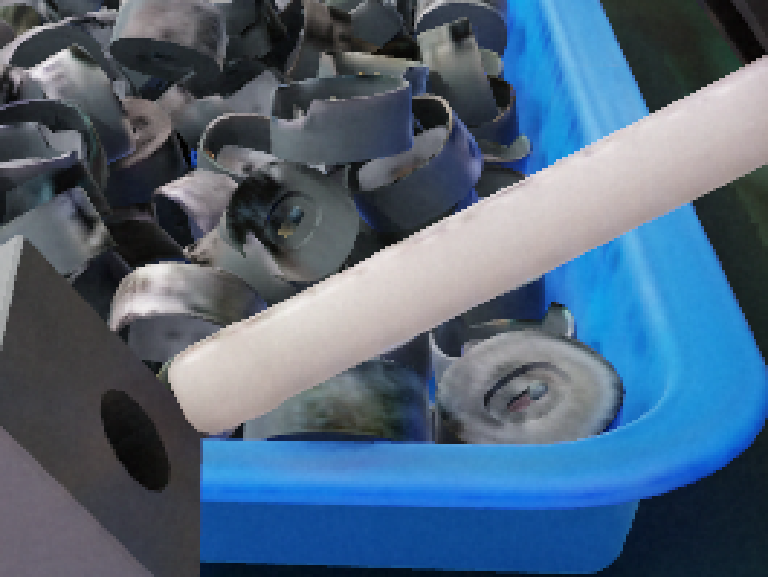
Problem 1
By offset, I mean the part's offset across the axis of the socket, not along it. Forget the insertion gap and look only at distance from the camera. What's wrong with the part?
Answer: Too far from the camera.
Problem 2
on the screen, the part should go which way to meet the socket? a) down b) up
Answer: a
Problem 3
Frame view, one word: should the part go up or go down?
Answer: down
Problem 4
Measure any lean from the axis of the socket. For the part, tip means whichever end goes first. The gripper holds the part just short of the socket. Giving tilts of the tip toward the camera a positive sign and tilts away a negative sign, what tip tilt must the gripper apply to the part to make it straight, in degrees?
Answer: -12°
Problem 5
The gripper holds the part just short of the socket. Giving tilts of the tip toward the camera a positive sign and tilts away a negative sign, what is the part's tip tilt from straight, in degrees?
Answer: +12°
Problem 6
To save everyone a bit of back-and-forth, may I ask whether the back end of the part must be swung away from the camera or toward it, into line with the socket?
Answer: Toward
